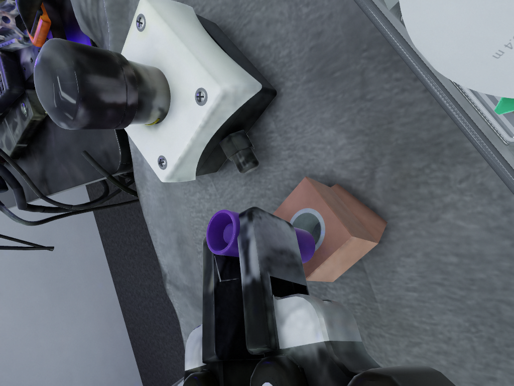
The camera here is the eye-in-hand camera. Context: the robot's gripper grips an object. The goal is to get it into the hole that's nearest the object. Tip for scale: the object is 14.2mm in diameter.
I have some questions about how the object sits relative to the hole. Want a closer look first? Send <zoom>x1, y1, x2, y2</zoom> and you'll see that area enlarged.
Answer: <zoom>190, 160, 400, 370</zoom>
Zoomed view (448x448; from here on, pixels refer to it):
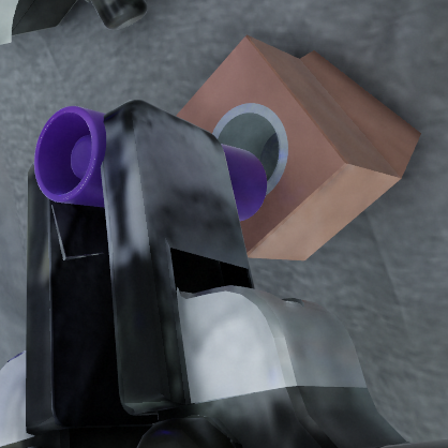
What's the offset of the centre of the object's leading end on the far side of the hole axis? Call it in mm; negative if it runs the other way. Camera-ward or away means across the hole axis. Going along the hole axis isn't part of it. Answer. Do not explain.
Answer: -7.6
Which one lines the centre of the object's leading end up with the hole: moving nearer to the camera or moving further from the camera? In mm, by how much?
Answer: 7.6 mm further
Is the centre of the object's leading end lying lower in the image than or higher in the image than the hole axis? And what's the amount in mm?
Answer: 7.1 mm lower
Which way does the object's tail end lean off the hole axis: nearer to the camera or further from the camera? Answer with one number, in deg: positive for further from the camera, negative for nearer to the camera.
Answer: -5
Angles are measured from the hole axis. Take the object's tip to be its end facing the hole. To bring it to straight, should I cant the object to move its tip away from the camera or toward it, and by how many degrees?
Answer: Tip toward the camera, 5°
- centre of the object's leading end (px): [236, 184]
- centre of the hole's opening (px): [245, 151]
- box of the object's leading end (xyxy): [207, 149, 267, 221]
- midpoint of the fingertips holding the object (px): [124, 154]
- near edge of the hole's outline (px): [278, 158]
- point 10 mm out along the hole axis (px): [215, 144]
